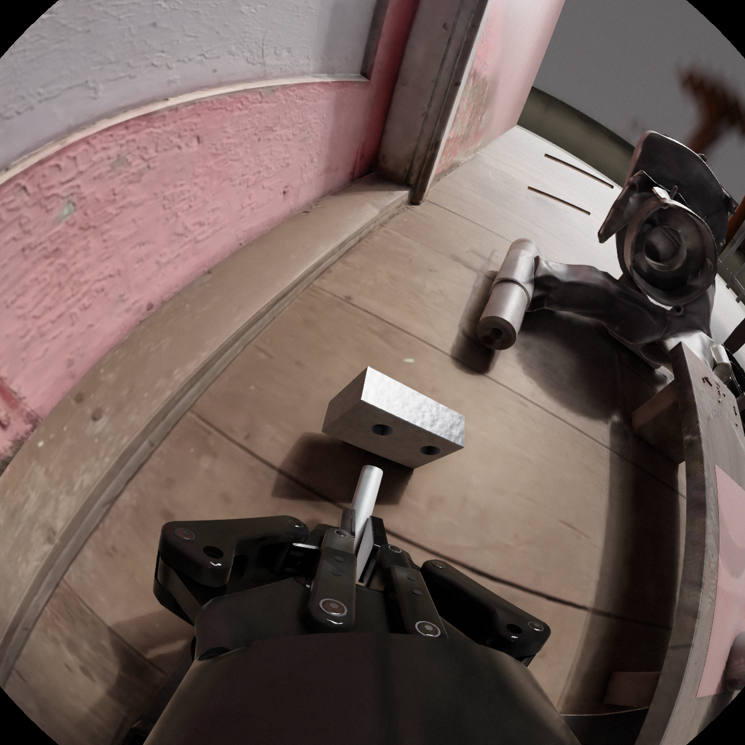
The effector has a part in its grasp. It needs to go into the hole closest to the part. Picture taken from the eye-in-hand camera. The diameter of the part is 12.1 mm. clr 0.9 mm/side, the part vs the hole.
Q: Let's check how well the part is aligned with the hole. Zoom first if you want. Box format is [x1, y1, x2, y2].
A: [280, 390, 450, 560]
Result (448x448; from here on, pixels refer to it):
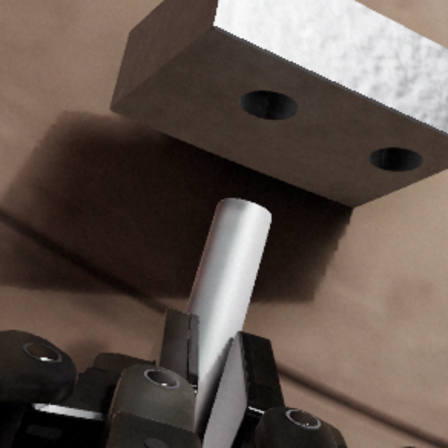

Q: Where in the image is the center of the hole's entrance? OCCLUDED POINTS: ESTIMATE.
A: [268, 105]

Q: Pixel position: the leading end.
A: [245, 209]

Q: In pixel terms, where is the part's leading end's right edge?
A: [272, 216]

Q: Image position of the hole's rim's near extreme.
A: [271, 91]

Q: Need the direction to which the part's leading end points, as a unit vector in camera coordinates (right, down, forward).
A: [0.25, -0.76, 0.60]

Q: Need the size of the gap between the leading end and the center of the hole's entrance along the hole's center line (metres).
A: 0.0268 m

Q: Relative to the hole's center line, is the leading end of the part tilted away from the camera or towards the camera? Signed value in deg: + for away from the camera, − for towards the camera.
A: 0

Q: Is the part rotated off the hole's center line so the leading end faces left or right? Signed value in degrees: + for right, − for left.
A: 6
